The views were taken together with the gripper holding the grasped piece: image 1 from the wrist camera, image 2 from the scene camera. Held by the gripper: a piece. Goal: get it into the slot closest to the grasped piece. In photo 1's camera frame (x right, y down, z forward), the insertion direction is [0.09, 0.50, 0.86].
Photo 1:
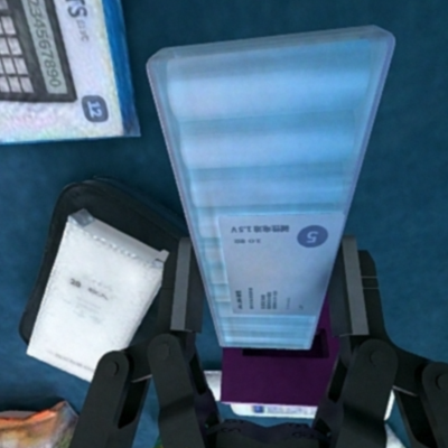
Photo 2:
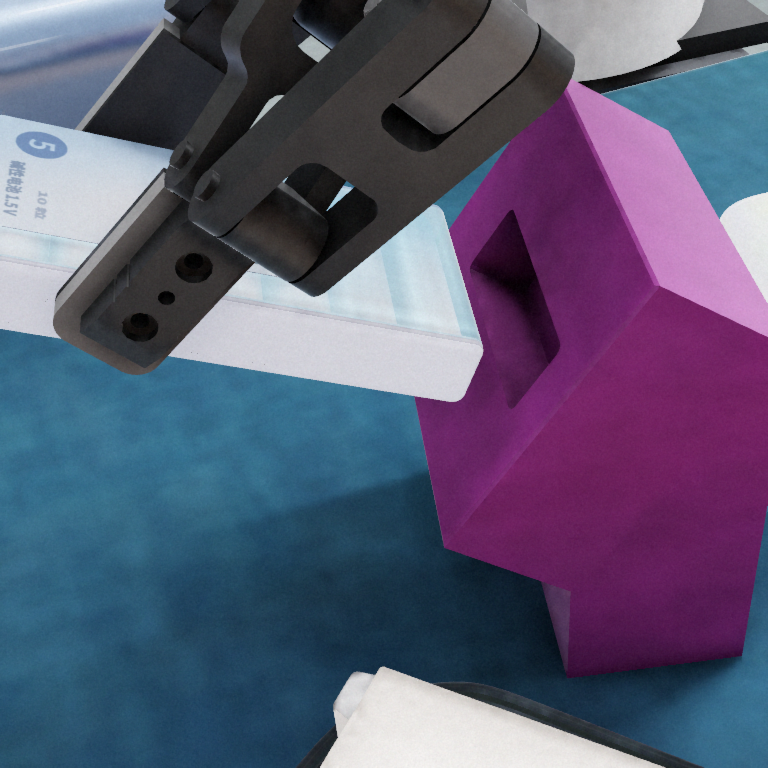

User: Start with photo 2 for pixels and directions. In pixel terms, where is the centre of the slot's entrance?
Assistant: (511, 303)

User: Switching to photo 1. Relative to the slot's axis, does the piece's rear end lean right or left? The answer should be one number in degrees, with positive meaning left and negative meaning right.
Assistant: +1

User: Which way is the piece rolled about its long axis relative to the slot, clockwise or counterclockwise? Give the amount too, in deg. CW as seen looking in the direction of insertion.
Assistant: 1° clockwise

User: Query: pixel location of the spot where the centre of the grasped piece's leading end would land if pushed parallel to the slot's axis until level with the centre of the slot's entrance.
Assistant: (263, 344)

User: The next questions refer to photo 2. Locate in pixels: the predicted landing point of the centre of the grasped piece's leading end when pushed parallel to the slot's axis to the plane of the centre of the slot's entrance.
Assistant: (527, 332)

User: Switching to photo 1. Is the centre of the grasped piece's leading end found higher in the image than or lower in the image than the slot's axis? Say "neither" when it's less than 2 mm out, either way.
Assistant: neither

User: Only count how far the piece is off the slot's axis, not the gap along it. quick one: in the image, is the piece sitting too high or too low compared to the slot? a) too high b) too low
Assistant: b

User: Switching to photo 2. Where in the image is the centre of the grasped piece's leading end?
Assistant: (453, 300)

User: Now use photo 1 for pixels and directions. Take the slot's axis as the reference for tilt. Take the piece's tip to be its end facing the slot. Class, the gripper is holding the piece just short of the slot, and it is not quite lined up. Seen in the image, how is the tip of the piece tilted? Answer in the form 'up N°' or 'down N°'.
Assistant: down 13°

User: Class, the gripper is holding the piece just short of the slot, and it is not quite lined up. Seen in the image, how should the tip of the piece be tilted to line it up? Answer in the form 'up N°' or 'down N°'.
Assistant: up 13°

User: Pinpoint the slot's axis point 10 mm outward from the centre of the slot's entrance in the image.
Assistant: (285, 338)

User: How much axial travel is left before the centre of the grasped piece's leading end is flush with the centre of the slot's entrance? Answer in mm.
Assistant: 20 mm

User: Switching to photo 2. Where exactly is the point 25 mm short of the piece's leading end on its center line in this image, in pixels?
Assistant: (345, 279)

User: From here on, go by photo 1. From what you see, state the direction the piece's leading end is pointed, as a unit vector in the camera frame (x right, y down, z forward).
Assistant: [0.10, 0.68, 0.73]

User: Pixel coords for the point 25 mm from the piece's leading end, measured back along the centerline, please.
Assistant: (264, 316)

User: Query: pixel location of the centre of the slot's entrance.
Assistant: (283, 341)

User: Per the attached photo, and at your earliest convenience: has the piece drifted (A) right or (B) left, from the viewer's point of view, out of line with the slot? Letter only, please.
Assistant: B

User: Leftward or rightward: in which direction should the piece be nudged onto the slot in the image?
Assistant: Rightward

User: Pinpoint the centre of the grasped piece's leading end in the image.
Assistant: (264, 337)

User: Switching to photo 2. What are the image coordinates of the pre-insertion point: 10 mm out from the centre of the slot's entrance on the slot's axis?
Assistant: (475, 288)
